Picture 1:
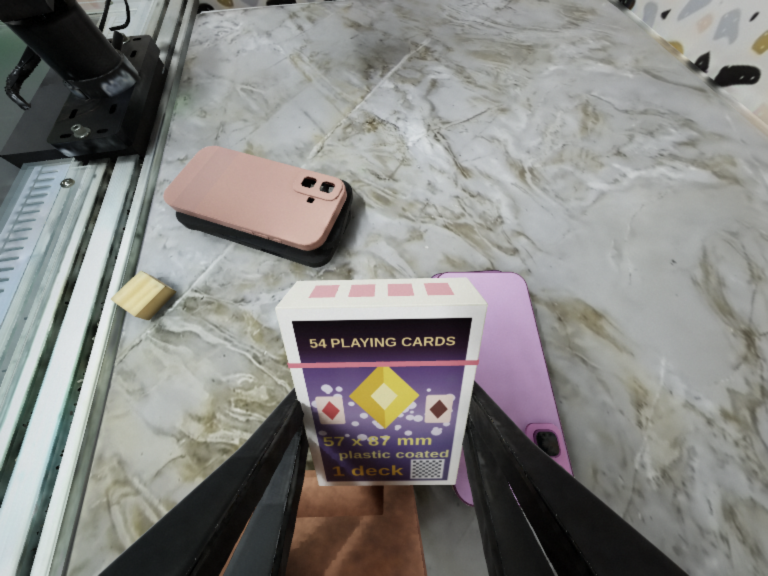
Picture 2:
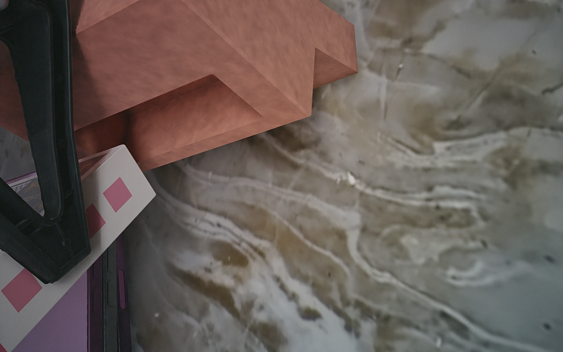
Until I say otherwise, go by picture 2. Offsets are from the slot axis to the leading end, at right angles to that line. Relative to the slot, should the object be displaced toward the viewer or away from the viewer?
Toward the viewer

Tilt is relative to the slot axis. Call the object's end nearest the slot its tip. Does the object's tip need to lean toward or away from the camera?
It needs to lean toward the camera.

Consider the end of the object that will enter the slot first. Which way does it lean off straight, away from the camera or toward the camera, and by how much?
Away from the camera, 19°

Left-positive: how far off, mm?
20.6 mm

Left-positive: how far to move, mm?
-20.6 mm

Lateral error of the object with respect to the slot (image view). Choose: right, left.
Left

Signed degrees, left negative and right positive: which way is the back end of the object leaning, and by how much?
-24°

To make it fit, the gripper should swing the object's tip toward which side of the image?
Left

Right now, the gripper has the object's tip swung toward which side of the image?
Right
